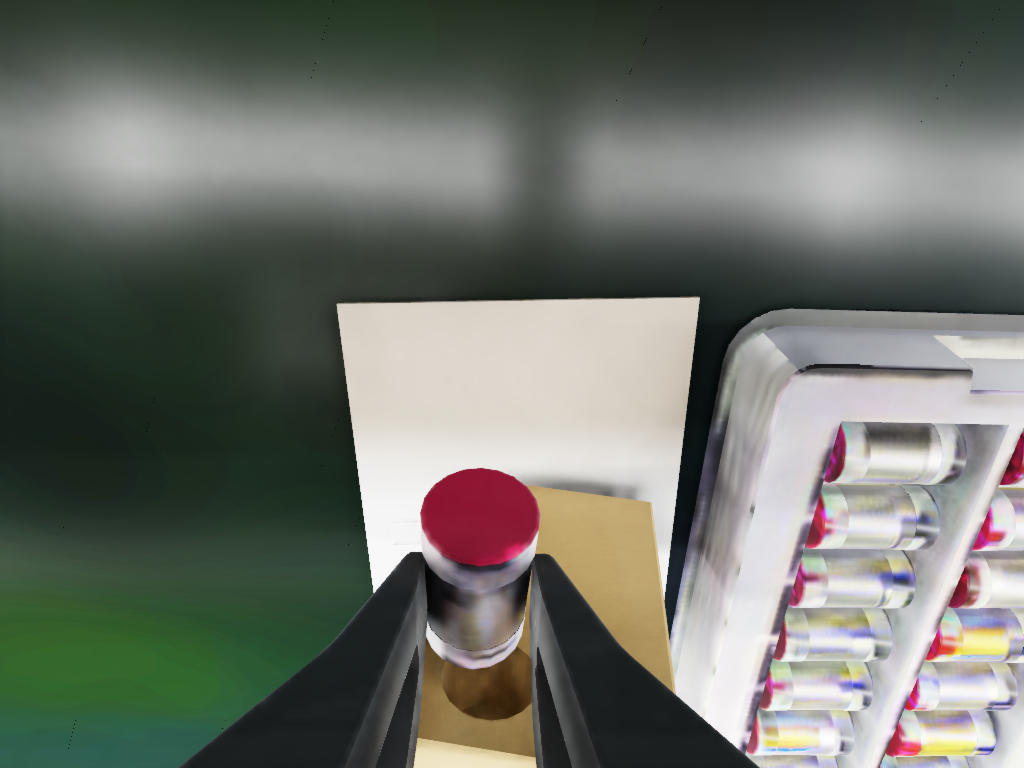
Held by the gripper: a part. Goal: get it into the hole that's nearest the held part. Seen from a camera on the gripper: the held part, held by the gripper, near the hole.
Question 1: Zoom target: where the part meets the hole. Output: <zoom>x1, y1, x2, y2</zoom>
<zoom>290, 308, 750, 768</zoom>
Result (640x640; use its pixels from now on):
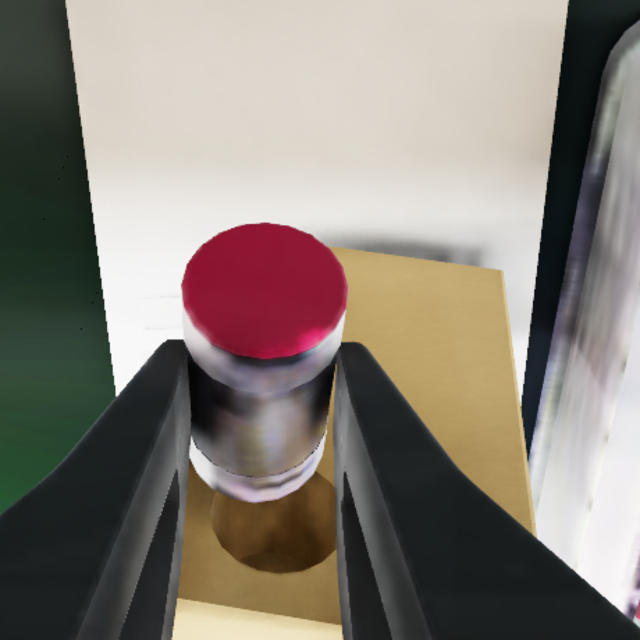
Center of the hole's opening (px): [278, 513]
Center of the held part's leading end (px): [255, 436]
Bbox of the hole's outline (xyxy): [211, 460, 346, 573]
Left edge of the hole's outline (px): [210, 507]
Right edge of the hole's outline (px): [346, 519]
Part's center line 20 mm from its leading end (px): [261, 353]
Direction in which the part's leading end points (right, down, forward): [-0.07, 0.75, 0.66]
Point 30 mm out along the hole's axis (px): [294, 348]
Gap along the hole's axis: 14.3 mm
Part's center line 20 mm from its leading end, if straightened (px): [265, 318]
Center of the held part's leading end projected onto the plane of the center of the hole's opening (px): [250, 510]
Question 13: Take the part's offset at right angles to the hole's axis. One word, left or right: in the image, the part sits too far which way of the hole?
left
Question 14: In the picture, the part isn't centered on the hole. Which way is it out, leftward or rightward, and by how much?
Leftward, 4.1 mm
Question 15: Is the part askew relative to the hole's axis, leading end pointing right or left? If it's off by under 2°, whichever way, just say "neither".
neither
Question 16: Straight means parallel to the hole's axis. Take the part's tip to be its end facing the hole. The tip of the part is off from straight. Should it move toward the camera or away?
toward
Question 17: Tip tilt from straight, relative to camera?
16° away from the camera.
